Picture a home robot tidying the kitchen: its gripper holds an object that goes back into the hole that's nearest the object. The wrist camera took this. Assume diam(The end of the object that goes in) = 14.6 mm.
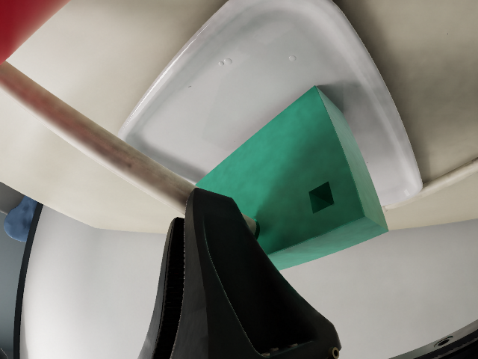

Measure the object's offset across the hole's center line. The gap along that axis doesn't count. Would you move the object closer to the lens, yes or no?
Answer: No
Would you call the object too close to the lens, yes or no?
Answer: Yes
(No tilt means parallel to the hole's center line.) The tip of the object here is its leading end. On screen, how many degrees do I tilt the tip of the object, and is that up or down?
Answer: 11°, up
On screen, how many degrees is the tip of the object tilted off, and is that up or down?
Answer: 11°, down
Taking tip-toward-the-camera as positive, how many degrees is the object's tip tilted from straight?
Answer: 12 degrees
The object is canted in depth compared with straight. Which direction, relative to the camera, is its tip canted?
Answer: Toward the camera
